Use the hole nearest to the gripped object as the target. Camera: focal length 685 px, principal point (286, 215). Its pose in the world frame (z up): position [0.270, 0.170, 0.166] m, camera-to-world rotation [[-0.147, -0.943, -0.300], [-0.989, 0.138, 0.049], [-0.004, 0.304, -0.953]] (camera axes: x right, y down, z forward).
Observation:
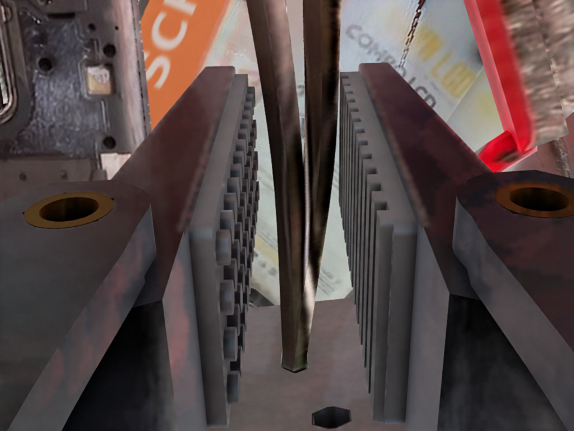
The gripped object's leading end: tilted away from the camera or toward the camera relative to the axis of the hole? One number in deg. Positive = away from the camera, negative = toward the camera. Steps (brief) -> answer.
If it were straight, the gripped object would be seen about 60° from end-on
It's seen about 51° from end-on
Its back end leans 60 - 51 = 9° toward the camera, so its leading end points away from the camera
Answer: 9
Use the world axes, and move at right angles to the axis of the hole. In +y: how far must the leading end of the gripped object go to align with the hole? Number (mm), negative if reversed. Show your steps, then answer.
Move right ≈ 5.7 mm, along [-0.03, -1.00, -0.03]
Move away from the camera ≈ -0.7 mm, along [0.00, 0.03, -1.00]
y: 5.7 × -1.0 + -0.7 × 0.03 = -5.7 mm
Answer: -5.7
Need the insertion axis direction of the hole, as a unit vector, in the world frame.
[-1.00, 0.03, 0.00]
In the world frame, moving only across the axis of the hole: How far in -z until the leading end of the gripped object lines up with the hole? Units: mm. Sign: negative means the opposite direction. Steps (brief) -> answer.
Move right ≈ 5.7 mm, along [-0.03, -1.00, -0.03]
Move away from the camera ≈ -0.7 mm, along [0.00, 0.03, -1.00]
z: 5.7 × -0.03 + -0.7 × -1.0 = 0.5 mm
Answer: -0.5
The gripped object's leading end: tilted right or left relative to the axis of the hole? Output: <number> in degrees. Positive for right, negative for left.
-7
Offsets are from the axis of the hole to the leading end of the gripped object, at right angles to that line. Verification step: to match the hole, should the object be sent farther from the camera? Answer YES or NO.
NO
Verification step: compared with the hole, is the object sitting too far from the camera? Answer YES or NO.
YES
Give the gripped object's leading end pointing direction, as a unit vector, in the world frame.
[-0.97, 0.16, -0.16]
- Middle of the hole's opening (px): (331, 417)
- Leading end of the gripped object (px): (294, 364)
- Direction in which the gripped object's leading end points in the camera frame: [-0.01, 0.89, 0.45]
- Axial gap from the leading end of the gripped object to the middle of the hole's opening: 11.8 mm
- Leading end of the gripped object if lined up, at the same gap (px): (325, 362)
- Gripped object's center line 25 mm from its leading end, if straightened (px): (278, 239)
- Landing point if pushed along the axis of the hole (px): (301, 418)
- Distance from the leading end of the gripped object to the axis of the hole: 5.8 mm
